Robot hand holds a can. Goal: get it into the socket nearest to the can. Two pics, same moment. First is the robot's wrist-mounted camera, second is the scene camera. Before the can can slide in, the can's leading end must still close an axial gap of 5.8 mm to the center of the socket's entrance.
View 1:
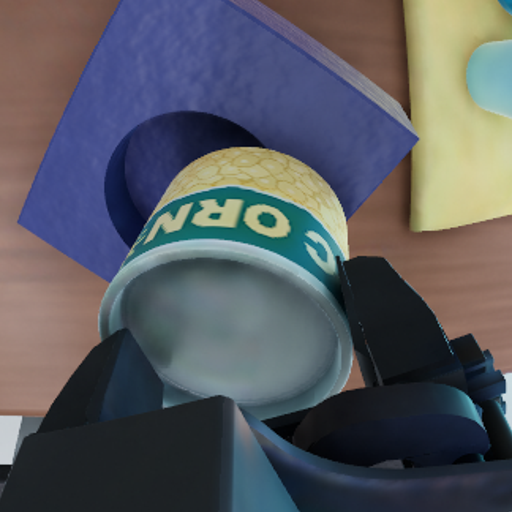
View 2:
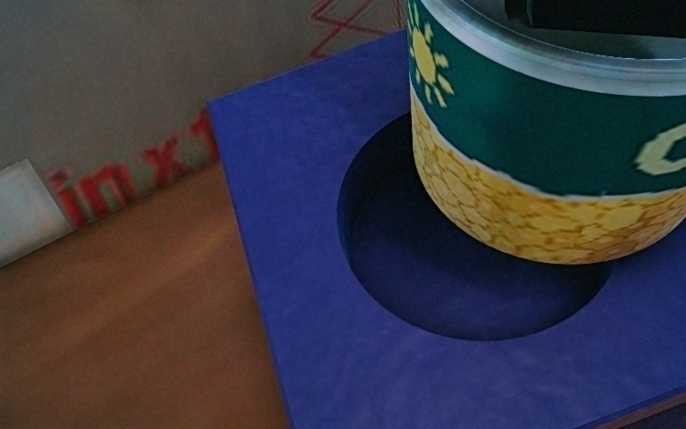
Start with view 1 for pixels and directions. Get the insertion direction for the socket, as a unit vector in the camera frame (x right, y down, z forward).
[0.17, -0.51, 0.84]

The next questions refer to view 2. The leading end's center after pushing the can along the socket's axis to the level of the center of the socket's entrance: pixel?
(546, 154)

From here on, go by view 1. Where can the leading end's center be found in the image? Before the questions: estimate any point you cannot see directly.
(251, 234)

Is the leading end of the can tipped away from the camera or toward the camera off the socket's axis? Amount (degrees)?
2° toward

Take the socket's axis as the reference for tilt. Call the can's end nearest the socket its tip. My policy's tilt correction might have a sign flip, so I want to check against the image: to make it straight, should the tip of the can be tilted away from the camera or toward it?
The tip should be tilted away from the camera.

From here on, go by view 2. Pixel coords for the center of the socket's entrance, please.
(473, 203)

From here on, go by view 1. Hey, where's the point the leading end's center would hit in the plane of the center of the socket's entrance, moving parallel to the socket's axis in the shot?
(253, 226)

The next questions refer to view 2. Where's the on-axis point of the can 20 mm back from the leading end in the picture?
(569, 81)

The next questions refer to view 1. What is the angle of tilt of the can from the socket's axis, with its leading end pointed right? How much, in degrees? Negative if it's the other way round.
-1

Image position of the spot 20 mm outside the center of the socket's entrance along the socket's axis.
(178, 231)

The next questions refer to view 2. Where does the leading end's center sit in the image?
(550, 140)

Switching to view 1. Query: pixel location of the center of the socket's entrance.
(192, 203)

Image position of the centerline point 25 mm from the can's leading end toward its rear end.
(240, 278)

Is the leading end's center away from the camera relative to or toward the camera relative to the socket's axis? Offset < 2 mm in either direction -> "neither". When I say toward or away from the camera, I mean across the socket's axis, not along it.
neither

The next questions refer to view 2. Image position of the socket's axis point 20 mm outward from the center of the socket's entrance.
(476, 154)
